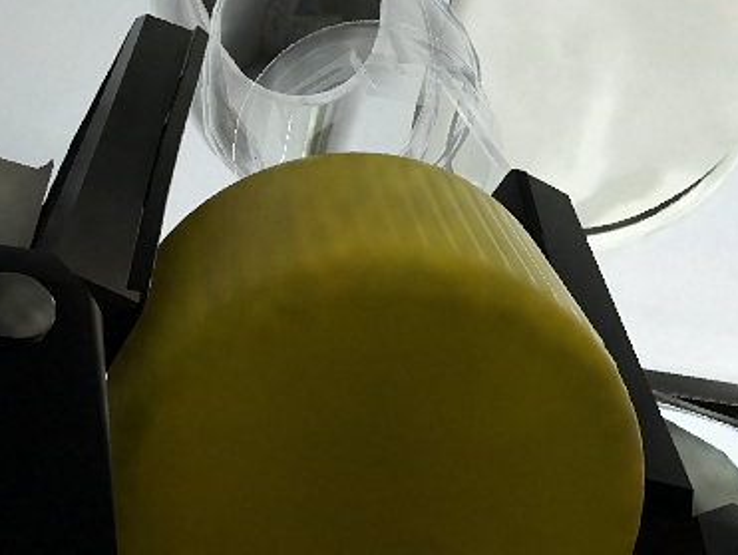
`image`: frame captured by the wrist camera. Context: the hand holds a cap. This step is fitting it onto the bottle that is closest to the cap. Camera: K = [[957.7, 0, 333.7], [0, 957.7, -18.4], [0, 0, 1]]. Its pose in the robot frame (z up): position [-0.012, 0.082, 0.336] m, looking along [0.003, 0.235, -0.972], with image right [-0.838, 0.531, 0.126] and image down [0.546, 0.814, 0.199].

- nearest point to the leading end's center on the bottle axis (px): (464, 378)
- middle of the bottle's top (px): (392, 210)

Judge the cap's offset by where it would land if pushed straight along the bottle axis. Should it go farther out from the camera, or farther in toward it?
Farther out from the camera, 5 mm.
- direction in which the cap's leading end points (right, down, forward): [-0.13, -0.20, 0.97]
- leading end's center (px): (342, 365)
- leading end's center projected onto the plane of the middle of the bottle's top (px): (304, 198)

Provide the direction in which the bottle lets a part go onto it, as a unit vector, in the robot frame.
[0.00, 0.00, -1.00]

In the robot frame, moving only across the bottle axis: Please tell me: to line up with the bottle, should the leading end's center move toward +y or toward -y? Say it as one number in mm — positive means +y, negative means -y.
7

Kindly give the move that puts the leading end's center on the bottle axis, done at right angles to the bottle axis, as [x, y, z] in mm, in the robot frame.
[-7.1, 6.7, 0.0]
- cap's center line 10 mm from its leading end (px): (363, 454)
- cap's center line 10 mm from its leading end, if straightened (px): (362, 454)
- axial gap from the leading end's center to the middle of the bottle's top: 30 mm
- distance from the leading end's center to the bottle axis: 10 mm
